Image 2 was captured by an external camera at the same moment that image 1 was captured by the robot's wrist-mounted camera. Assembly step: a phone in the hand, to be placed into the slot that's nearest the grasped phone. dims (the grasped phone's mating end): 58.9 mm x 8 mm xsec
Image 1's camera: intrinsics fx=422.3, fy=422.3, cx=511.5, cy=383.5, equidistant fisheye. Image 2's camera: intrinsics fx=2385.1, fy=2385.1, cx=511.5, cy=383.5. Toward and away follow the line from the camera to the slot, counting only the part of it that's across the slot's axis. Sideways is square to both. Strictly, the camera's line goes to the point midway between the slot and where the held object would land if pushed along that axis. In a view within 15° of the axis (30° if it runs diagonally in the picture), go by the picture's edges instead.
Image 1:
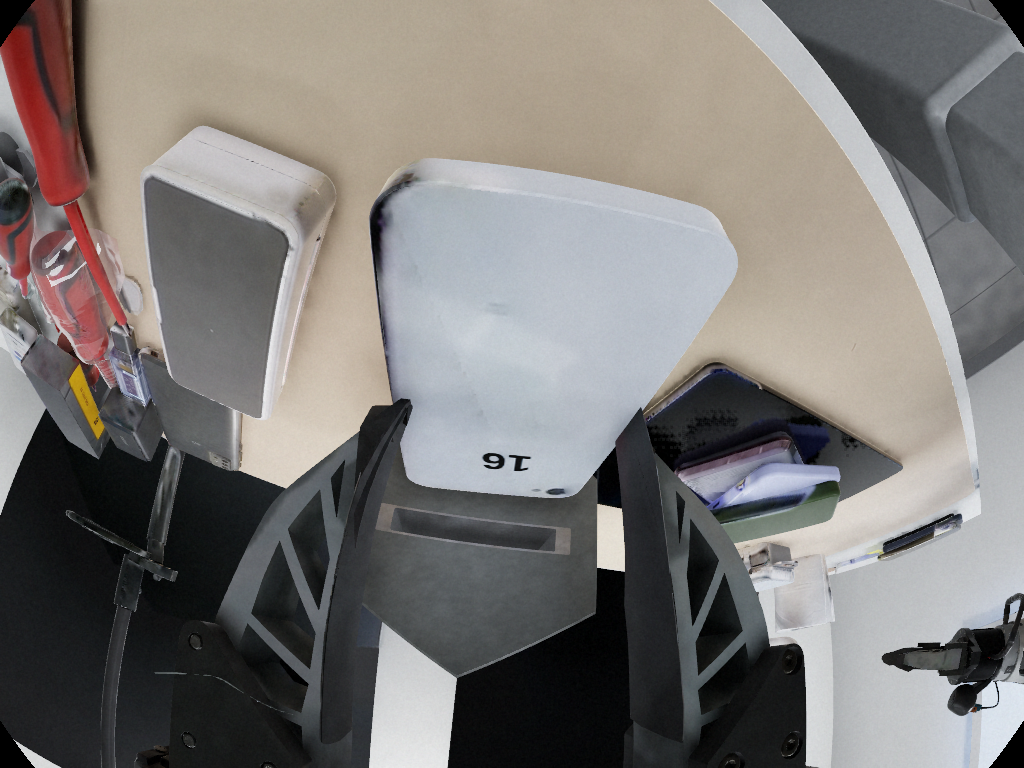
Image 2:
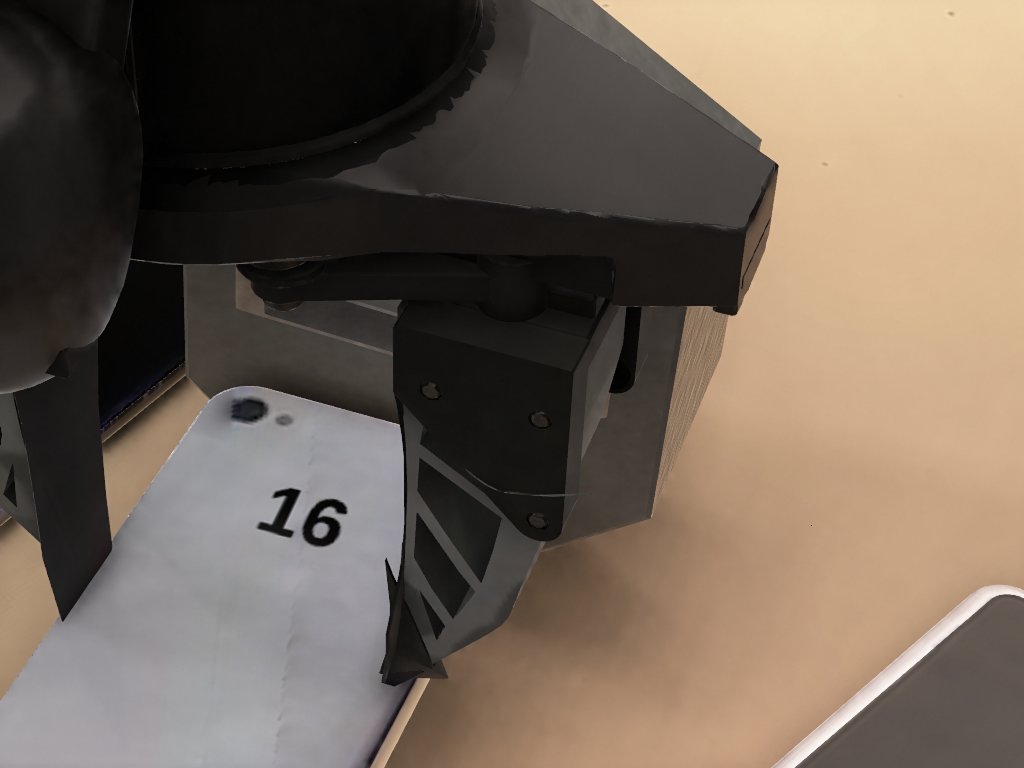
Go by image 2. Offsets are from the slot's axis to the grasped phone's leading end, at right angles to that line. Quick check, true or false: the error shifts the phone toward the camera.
False
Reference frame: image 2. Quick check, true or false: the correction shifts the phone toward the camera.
True
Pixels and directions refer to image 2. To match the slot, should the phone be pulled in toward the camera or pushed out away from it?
Pulled in
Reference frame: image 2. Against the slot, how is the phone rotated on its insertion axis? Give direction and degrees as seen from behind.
Anticlockwise 3°
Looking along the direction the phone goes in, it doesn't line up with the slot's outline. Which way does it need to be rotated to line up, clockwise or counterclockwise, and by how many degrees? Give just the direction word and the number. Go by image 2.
clockwise 3
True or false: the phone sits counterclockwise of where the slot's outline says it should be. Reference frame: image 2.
True.
